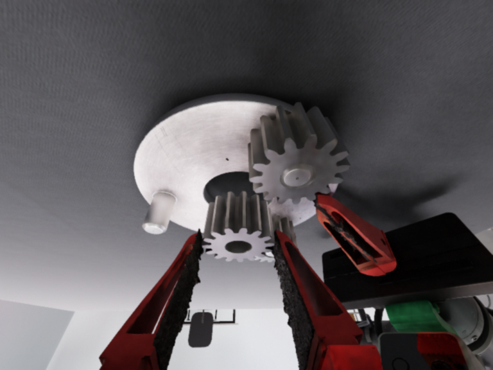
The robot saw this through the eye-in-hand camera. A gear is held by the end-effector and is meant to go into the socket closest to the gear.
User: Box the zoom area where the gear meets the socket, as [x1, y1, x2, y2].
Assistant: [170, 140, 300, 270]
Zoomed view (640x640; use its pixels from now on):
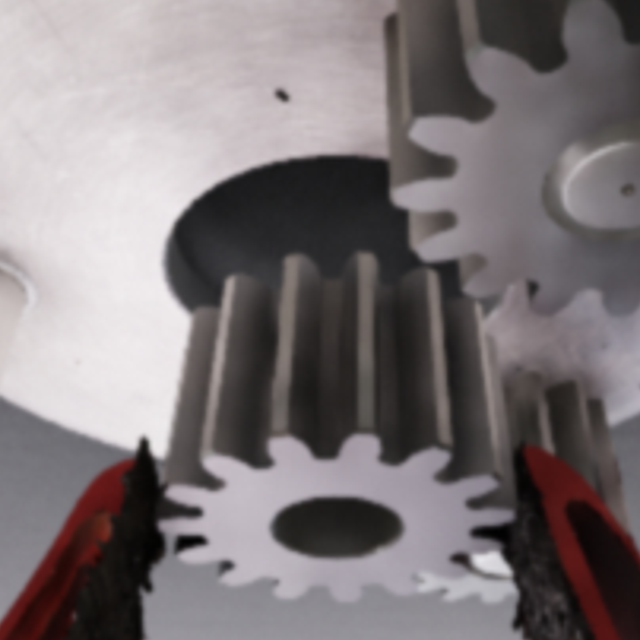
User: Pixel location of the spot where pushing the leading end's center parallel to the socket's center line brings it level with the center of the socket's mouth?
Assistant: [341, 280]
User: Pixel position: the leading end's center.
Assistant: [340, 354]
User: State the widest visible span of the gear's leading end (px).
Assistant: 311
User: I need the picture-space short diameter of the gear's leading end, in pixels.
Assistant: 187
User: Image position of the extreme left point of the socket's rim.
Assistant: [166, 277]
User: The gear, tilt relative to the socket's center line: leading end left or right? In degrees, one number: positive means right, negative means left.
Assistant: 0
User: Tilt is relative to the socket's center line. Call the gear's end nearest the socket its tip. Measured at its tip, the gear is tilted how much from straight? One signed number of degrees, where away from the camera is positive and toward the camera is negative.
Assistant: +5°
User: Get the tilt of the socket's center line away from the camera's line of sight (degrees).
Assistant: 53
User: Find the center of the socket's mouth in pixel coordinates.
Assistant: [341, 279]
